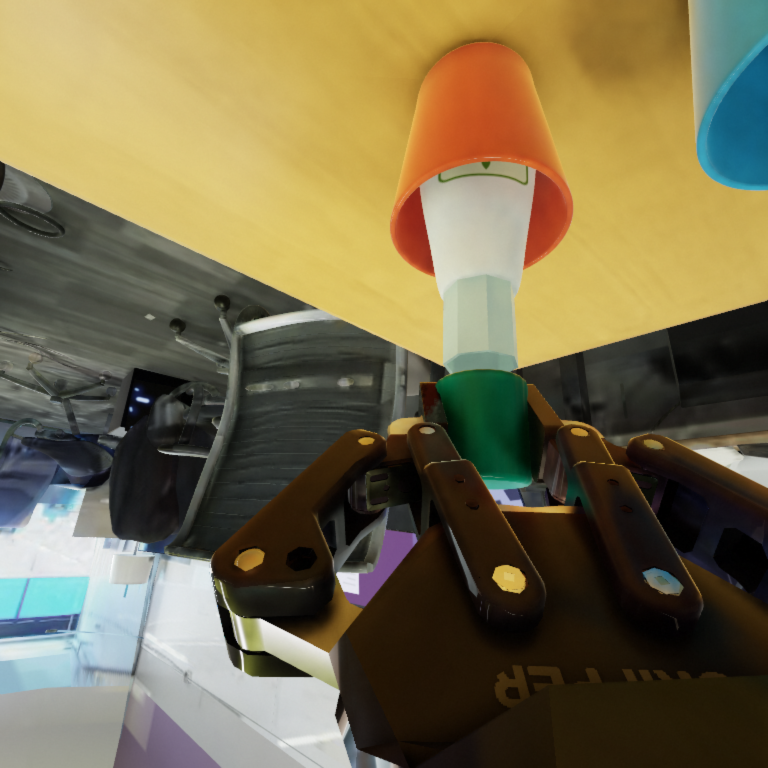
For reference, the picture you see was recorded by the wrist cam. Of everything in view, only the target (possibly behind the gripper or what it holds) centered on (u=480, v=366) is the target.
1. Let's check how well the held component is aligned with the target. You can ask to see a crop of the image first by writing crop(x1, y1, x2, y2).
crop(410, 330, 630, 550)
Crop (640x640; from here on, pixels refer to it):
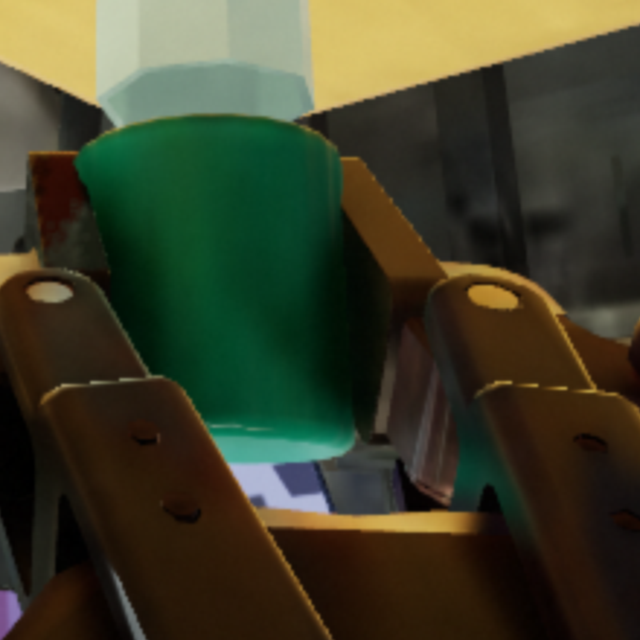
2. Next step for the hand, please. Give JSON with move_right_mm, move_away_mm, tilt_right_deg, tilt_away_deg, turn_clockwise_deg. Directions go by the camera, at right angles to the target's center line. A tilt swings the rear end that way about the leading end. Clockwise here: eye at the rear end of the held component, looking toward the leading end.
{"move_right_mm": 0.4, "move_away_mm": -0.5, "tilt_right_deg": 0, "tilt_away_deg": -1, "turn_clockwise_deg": 0}
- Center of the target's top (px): [204, 104]
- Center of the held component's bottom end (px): [203, 157]
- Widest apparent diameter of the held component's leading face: 267 px
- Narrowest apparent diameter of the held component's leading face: 88 px
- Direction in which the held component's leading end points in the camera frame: [0.05, -0.94, 0.34]
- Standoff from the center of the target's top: 7.3 mm
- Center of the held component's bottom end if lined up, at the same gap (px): [206, 155]
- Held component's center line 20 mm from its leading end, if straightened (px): [207, 304]
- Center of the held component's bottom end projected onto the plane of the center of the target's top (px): [201, 106]
